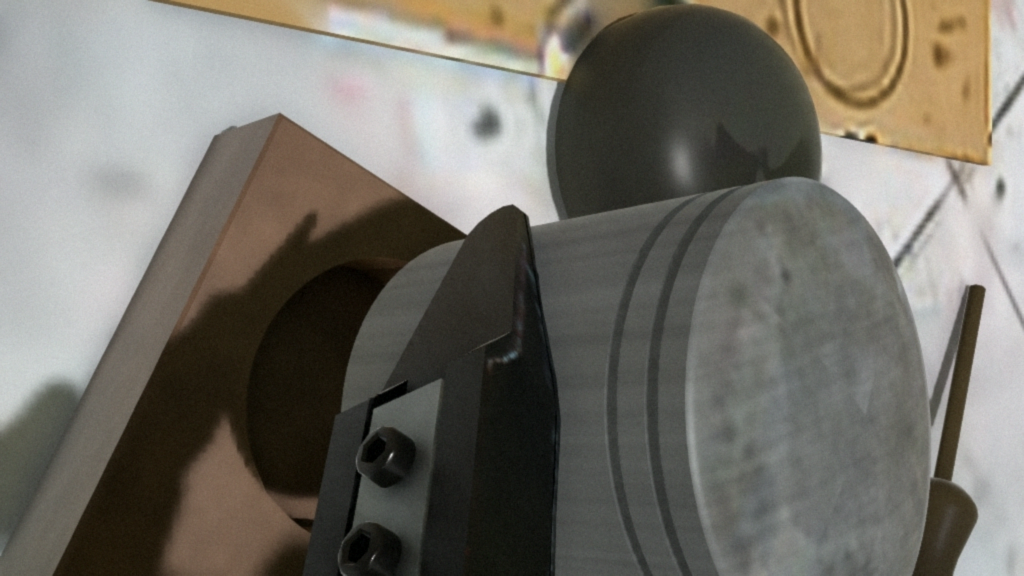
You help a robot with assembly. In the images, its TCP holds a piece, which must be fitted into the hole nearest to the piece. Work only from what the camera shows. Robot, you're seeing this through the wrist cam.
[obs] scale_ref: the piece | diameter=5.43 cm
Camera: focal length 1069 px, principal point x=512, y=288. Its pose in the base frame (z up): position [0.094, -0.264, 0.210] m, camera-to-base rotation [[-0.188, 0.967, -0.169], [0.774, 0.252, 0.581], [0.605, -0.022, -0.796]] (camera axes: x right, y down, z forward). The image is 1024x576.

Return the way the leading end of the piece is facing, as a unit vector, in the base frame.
[0.12, -0.13, -0.98]
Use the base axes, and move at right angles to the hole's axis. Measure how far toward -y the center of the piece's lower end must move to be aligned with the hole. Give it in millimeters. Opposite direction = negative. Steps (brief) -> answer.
Move toward the bottom of the picture ≈ -1.1 mm, along [1.00, 0.08, 0.00]
Move further from the camera ≈ 12.2 mm, along [-0.08, 1.00, 0.00]
y: -1.1 × 0.08 + 12.2 × 1.0 = 12.1 mm
Answer: -12.1
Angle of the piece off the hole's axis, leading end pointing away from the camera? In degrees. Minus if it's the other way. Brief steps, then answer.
Leading end at x=490, y=422
50 mm back along its center line: x=798, y=416
If it were straight, that would be at x=760, y=458
The difference has a component of 39.7 px further from the camera
At about 5.78 px/mm, that's 39.7 / 5.78 = 6.9 mm
Its back end leans asin(6.9 / 50) = 8° that way, so its leading end points nearer to the camera
Answer: -8
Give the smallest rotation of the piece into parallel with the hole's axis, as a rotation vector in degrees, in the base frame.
[7, 7, 0]
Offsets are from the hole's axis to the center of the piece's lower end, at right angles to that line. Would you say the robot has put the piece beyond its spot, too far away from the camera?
No
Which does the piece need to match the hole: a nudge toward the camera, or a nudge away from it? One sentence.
It needs a nudge away from the camera.
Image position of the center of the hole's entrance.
x=382, y=401
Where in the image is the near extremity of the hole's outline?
x=246, y=384
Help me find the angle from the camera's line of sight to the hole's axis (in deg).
31
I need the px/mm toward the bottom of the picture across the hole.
5.3
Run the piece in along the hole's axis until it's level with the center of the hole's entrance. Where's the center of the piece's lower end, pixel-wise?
x=325, y=400
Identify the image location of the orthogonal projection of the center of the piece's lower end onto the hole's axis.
x=555, y=423
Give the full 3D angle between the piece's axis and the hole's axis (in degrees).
10
